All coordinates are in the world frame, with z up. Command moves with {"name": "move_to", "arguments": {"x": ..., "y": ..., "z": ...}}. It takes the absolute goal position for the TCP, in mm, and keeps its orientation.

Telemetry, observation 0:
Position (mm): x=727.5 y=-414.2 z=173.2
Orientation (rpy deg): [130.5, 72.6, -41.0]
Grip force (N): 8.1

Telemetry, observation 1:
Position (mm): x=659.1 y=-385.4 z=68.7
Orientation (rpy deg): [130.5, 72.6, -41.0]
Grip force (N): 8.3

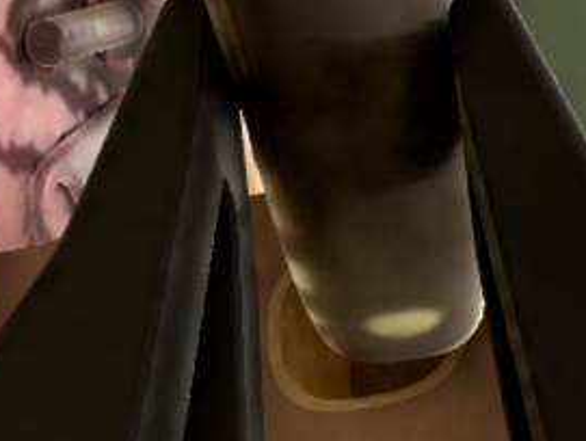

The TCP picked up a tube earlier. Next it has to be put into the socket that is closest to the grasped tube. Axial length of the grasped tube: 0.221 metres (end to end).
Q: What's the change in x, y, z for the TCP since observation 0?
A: x=-68.4 y=28.8 z=-104.5
